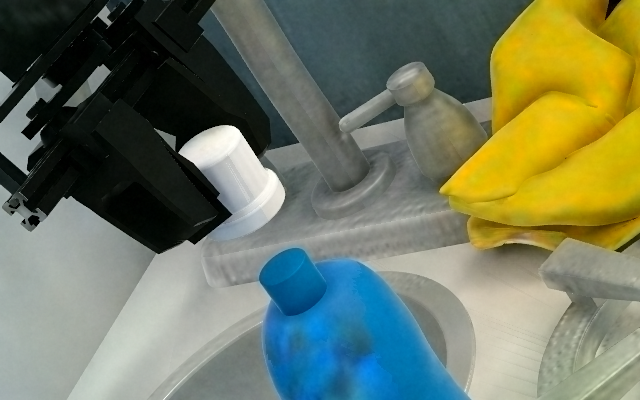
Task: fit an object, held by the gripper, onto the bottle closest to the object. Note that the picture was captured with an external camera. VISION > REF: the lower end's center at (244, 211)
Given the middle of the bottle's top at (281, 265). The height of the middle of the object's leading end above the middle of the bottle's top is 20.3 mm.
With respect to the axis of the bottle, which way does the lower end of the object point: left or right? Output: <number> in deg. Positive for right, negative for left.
-4

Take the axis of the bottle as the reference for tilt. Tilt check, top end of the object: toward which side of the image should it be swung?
Left

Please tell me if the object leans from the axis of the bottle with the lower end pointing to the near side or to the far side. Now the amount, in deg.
Far side, 3°

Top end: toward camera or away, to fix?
away
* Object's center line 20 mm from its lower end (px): (212, 156)
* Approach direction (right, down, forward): [0.50, 0.73, 0.46]
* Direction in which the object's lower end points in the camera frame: [0.43, 0.76, 0.49]
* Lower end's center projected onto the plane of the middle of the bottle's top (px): (281, 264)
